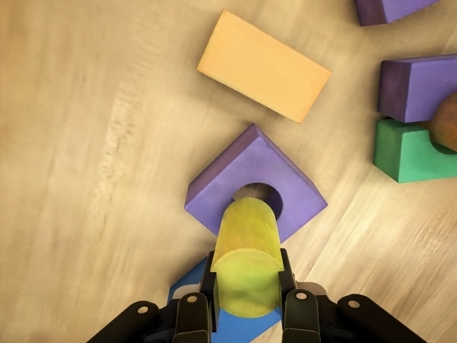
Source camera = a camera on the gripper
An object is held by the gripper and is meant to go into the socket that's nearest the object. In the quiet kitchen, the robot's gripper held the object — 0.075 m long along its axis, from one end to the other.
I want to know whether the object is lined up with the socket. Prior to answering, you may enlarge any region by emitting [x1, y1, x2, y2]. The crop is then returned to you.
[100, 93, 350, 343]
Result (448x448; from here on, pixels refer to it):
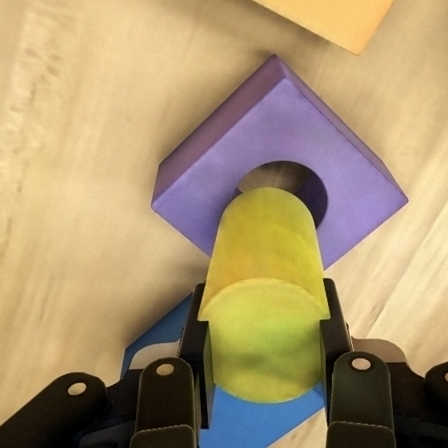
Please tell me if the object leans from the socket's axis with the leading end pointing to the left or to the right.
right
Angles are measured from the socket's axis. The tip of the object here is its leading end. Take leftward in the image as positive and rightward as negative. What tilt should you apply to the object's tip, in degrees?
4°
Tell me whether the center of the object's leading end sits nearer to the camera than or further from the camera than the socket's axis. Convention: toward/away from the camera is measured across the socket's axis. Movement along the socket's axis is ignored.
further
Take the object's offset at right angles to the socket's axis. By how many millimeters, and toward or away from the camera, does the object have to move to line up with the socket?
7.1 mm toward the camera.
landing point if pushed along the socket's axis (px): (265, 222)
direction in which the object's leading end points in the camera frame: [0.07, -0.24, 0.97]
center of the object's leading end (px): (266, 232)
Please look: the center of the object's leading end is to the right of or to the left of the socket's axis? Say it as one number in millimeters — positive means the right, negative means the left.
-7.3
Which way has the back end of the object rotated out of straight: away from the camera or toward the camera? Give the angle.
Toward the camera, 9°
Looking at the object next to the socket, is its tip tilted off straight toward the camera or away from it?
Its tip is tilted off away from the camera.
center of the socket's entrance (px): (279, 204)
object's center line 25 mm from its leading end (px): (266, 260)
